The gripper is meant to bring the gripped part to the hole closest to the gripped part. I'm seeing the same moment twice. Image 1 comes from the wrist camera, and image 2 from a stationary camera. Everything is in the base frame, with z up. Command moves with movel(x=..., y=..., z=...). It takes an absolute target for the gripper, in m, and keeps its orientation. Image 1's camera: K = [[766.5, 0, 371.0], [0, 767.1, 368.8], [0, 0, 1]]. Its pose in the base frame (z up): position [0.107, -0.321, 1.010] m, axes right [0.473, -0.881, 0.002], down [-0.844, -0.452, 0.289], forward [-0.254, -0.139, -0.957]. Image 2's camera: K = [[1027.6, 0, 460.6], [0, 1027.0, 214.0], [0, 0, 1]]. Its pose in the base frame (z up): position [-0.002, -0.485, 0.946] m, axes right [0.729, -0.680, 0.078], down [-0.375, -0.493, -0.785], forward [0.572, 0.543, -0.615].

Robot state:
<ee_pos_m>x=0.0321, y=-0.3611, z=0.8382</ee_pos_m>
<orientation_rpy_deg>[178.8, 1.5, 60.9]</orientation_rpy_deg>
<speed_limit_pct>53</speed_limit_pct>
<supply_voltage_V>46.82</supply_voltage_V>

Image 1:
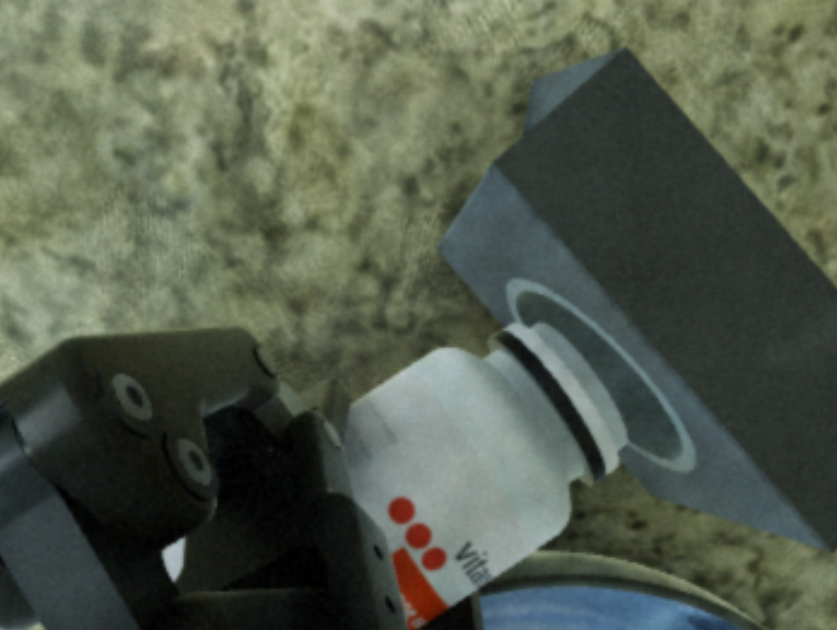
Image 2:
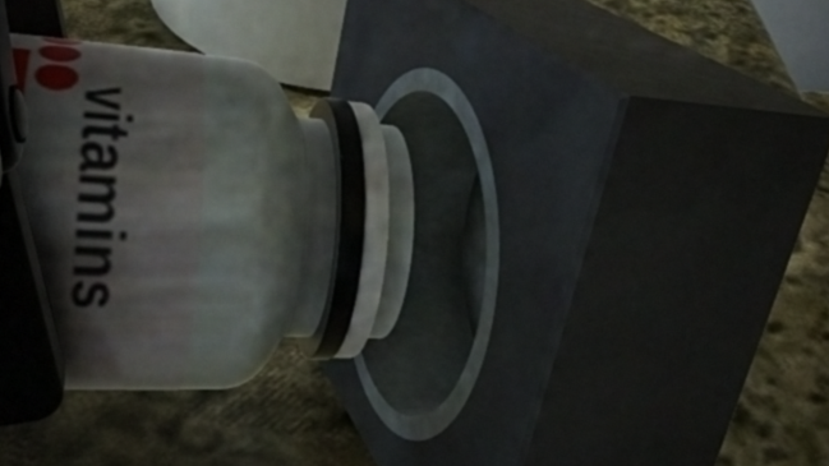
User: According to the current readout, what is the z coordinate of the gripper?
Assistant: 0.8382

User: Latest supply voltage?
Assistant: 46.82 V
